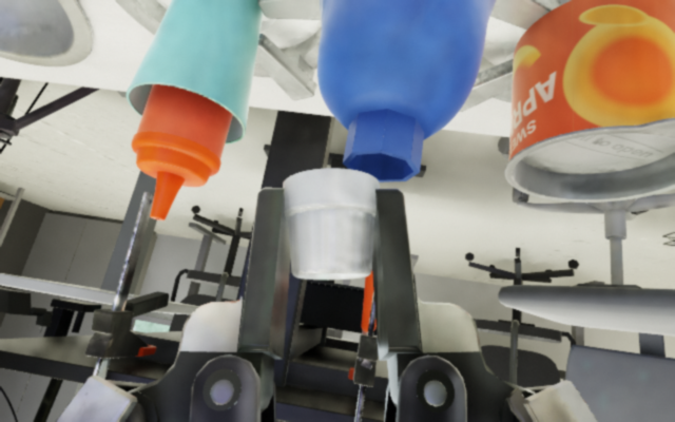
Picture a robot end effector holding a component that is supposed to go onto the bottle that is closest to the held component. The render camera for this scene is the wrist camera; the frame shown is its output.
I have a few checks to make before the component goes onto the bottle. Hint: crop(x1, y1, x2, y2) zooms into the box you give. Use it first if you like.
crop(250, 100, 520, 370)
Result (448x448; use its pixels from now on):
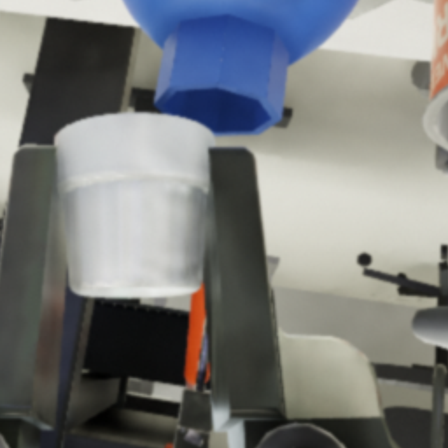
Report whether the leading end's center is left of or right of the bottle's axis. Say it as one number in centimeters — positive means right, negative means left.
-1.2
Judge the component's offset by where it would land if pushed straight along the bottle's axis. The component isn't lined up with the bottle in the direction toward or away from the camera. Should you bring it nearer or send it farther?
Nearer
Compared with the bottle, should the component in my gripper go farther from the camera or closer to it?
It should go closer to the camera.
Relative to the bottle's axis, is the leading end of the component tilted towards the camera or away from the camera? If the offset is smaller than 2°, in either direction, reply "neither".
neither
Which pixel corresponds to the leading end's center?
[134, 139]
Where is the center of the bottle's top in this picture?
[217, 112]
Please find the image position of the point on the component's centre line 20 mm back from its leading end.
[135, 268]
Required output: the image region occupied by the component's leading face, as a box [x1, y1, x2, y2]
[54, 110, 214, 163]
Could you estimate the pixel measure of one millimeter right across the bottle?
6.5
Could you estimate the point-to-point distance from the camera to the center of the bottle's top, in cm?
10.0 cm
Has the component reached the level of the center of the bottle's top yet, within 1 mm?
No
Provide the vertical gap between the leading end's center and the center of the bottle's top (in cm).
0.6 cm
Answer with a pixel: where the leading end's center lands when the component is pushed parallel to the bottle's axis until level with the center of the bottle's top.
[140, 105]
